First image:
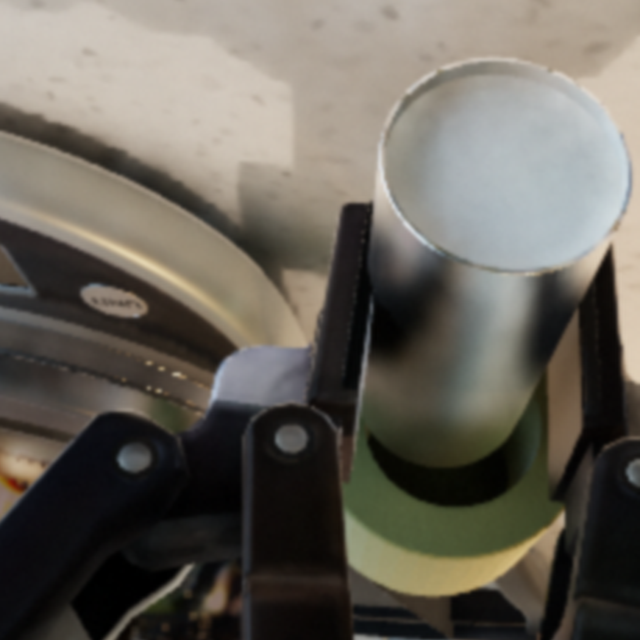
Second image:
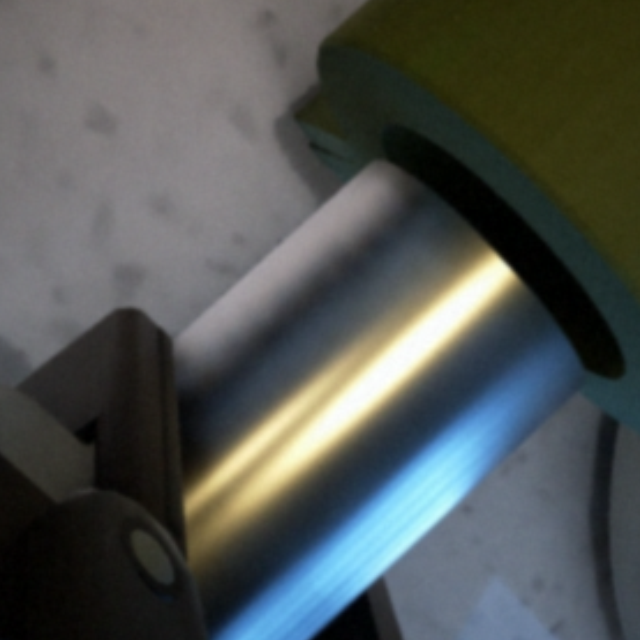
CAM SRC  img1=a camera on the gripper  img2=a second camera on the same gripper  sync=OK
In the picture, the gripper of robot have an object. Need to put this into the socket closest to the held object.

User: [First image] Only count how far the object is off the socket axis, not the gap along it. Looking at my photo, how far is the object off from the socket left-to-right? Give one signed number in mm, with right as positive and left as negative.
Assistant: -4 mm
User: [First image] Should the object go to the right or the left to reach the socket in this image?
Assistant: The right
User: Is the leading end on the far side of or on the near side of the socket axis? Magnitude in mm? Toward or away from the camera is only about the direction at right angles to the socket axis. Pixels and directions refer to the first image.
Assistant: 5 mm to the far side
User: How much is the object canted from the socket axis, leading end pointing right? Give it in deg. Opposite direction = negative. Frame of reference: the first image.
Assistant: 0
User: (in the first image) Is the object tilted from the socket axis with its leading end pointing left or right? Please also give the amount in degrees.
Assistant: 0°
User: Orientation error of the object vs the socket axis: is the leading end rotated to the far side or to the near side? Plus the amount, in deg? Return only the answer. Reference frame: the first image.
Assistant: 0°
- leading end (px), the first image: (439, 388)
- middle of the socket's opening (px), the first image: (453, 422)
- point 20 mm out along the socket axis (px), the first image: (467, 385)
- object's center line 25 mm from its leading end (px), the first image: (455, 336)
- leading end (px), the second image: (475, 273)
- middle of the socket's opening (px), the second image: (497, 254)
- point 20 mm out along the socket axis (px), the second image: (343, 395)
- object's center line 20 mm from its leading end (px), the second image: (330, 406)
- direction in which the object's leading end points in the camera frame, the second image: [0.74, -0.67, 0.07]
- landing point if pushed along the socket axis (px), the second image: (486, 263)
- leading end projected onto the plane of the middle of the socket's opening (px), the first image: (439, 391)
